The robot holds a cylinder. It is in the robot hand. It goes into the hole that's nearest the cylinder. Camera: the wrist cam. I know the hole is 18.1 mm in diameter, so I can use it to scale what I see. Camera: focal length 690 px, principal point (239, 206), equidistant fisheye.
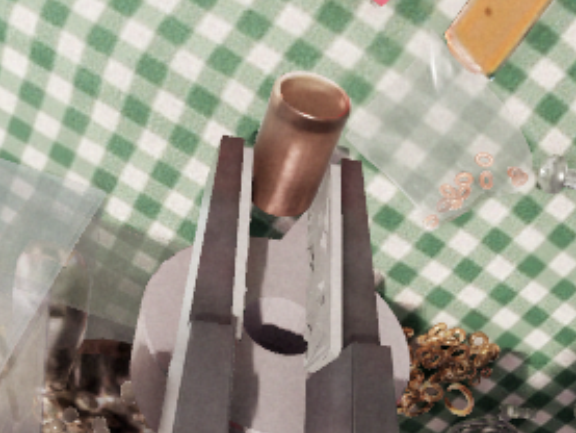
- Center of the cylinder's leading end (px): (277, 193)
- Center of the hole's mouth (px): (281, 325)
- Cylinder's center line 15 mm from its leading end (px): (297, 138)
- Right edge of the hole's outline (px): (319, 338)
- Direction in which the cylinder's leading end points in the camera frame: [-0.22, 0.69, 0.69]
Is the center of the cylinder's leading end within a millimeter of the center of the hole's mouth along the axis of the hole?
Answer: No
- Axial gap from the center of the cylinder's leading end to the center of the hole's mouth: 30 mm
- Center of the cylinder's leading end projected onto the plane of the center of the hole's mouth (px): (242, 296)
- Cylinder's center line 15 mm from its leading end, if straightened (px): (297, 131)
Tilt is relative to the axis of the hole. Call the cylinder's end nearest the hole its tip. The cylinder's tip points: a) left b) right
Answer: a
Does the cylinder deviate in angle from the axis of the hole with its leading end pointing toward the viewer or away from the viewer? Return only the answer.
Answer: Away
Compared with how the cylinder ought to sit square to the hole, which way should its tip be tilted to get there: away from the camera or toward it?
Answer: Toward it
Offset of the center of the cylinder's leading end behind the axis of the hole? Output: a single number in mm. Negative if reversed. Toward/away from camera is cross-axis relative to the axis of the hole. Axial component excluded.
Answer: 5
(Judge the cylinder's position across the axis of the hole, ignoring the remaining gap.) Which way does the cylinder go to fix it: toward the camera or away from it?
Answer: Toward the camera, 5 mm.
